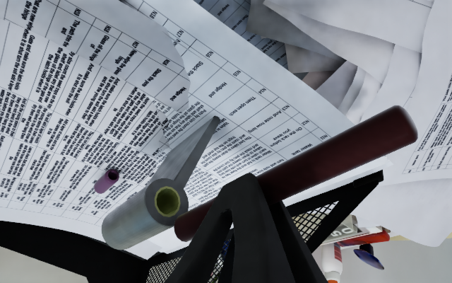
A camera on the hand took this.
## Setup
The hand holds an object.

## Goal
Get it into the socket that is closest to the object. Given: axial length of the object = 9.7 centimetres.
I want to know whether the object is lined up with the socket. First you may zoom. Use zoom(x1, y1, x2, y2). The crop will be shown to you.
zoom(110, 133, 260, 283)
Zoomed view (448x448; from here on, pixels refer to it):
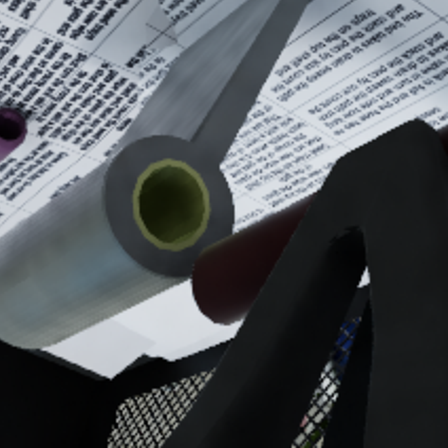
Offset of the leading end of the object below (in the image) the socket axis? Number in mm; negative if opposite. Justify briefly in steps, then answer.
Leading end at (214, 287), socket at (172, 204)
Gap along the axis ≈ 7.1 mm
Pushed straight in, it lands at (189, 298)
Its miss has a component of 92.1 px down in the image
Scale that way ≈ 6.77 px/mm
Offset = 92.1 / 6.77 = 13.6 mm
Answer: 13.6
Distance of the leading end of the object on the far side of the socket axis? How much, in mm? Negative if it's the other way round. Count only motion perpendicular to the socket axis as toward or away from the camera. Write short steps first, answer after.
Leading end at (214, 287), socket at (172, 204)
Gap along the axis ≈ 7.1 mm
Pushed straight in, it lands at (189, 298)
Its miss has a component of 26.2 px towards the camera
Scale that way ≈ 5.83 px/mm
Offset = 26.2 / 5.83 = 4.5 mm
Answer: -4.5
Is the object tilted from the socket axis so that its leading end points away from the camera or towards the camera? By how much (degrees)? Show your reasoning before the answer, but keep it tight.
Leading end at (214, 287)
10 mm back along its center line: (260, 265)
If it were straight, that would be at (252, 270)
The difference has a component of 9.8 px away from the camera
At about 6.09 px/mm, that's 9.8 / 6.09 = 1.6 mm
Its back end leans asin(1.6 / 10) = 9° that way, so its leading end points towards the camera
Answer: 9° towards
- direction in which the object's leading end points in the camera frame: [-0.70, 0.44, 0.56]
